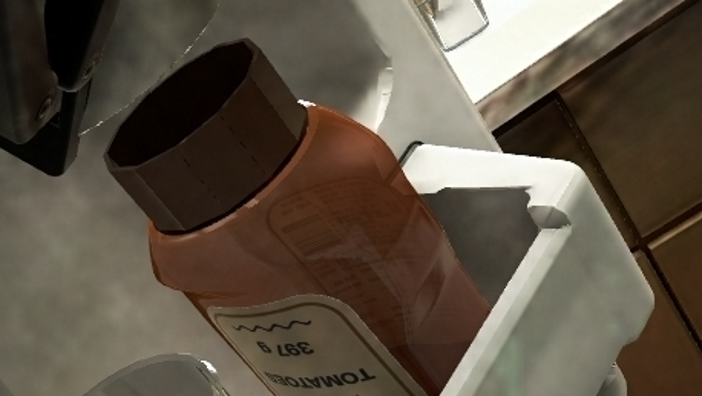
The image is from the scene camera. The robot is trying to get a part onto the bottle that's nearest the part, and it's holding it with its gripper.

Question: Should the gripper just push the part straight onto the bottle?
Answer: Not yet. Shift the part 3.3 mm to the right. Then slide it straight on.
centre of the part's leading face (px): [130, 64]
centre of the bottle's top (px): [178, 102]
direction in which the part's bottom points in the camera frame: [0.60, 0.66, 0.45]
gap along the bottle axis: 15.1 mm
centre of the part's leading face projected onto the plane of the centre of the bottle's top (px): [168, 111]
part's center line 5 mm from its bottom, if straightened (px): [116, 48]
